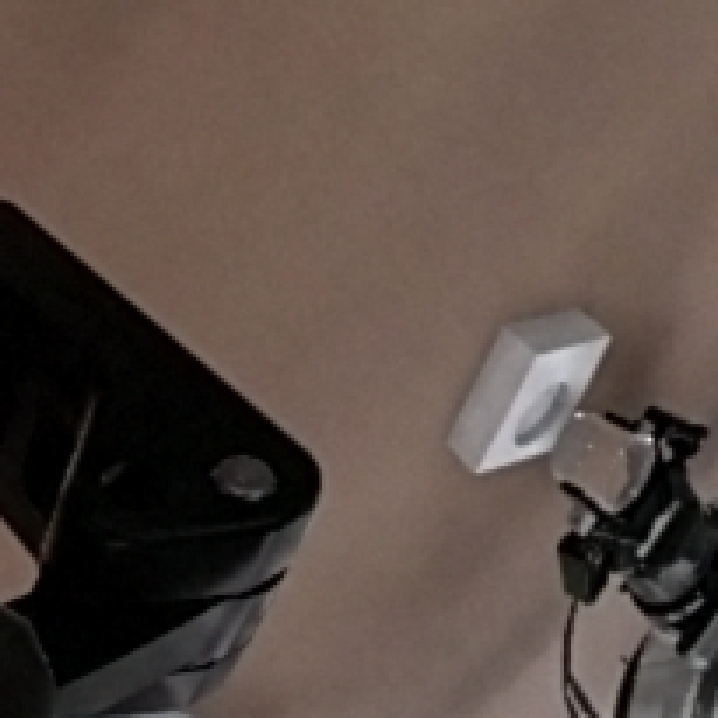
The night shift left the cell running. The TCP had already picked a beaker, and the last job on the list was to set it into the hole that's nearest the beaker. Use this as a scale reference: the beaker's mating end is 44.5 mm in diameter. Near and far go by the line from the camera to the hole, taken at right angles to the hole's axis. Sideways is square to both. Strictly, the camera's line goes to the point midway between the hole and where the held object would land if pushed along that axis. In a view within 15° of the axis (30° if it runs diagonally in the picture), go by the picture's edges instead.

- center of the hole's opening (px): (542,414)
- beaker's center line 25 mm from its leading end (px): (594,456)
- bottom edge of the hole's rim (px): (515,445)
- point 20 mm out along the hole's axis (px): (560,432)
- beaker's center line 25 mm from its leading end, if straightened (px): (592,465)
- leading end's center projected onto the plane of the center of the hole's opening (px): (551,425)

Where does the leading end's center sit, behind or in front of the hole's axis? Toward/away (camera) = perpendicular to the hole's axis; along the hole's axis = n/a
behind

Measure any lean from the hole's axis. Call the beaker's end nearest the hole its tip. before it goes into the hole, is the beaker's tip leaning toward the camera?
no

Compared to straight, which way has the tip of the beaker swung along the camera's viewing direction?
Away from the camera

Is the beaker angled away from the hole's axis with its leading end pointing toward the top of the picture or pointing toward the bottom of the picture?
down

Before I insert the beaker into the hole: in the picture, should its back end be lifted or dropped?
Dropped

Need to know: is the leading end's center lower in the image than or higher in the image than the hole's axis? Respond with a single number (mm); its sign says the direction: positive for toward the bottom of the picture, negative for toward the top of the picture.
0.8
